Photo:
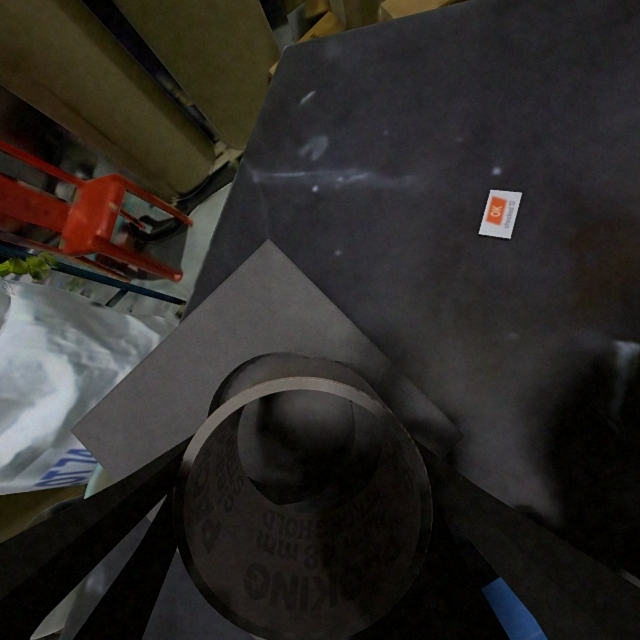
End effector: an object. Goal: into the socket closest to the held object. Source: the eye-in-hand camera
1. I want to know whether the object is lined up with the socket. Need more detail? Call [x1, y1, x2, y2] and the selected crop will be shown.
[130, 290, 480, 640]
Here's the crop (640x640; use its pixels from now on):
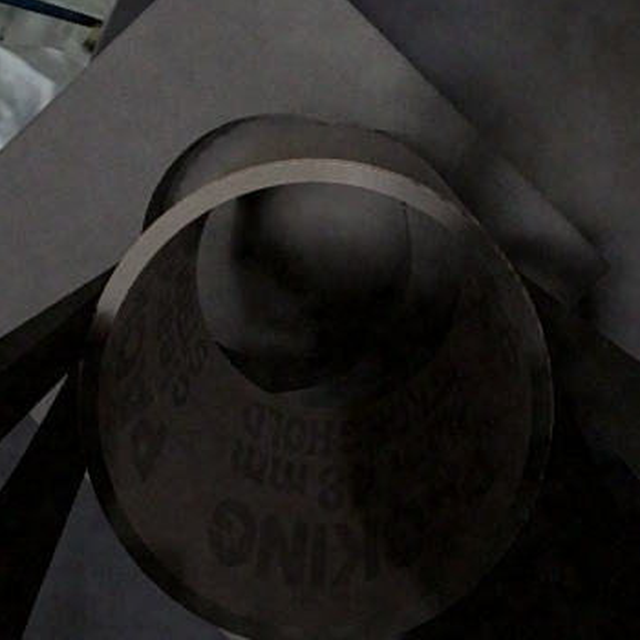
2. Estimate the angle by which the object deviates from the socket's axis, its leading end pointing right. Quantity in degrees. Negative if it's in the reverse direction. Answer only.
-1
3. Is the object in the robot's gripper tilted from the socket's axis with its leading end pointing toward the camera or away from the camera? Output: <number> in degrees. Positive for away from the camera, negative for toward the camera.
-1
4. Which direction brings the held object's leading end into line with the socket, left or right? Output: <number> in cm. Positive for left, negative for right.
1.7
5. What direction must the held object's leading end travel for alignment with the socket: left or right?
left
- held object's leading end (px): [328, 271]
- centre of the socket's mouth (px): [275, 250]
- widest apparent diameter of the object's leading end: 298 px
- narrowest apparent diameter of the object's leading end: 291 px
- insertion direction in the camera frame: [0.01, 0.05, 1.00]
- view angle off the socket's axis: 23°
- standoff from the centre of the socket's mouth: 1.0 cm
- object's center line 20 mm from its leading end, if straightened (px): [323, 309]
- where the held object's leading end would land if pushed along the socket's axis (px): [330, 257]
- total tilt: 1°
